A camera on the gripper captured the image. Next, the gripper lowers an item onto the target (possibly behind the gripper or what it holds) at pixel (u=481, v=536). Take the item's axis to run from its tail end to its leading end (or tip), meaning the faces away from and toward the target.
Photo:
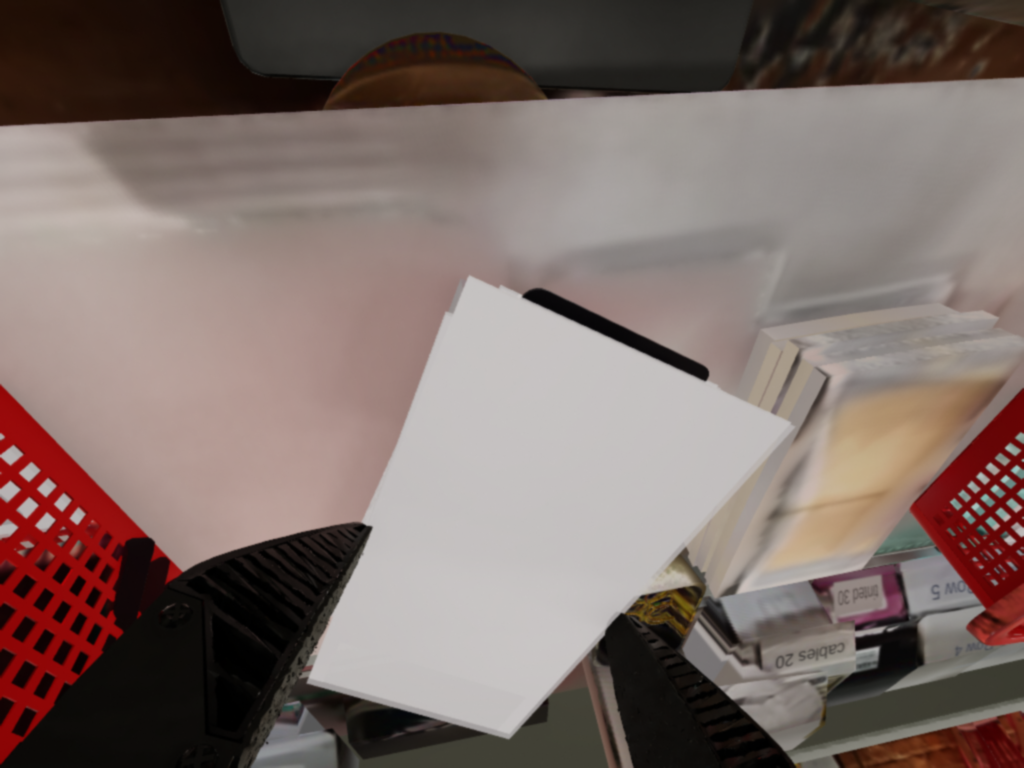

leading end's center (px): (495, 578)
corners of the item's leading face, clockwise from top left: (469, 275), (790, 422), (509, 733), (308, 677)
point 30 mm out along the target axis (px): (490, 612)
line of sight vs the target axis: 56°
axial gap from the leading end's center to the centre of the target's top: 26.8 mm
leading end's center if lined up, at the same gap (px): (489, 603)
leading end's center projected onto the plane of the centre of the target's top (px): (487, 510)
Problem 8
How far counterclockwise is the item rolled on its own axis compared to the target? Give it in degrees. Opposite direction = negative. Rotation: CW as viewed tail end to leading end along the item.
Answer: -1
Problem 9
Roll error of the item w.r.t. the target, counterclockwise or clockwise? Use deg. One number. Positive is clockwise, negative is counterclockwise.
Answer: 1
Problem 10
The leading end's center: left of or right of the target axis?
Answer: right
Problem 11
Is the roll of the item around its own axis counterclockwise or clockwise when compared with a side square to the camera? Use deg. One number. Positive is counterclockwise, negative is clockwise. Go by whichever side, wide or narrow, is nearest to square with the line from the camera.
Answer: -20
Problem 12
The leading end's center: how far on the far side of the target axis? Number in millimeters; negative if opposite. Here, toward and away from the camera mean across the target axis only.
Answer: -15.5
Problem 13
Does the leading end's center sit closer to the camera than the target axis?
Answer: yes
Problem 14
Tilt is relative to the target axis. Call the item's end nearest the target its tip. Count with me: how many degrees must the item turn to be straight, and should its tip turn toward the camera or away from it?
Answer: 10 degrees, toward the camera.
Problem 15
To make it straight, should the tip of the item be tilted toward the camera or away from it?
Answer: The tip should be tilted 10° toward the camera.
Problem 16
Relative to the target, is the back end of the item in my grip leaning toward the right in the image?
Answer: No
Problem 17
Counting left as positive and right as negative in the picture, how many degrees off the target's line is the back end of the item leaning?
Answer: 11°
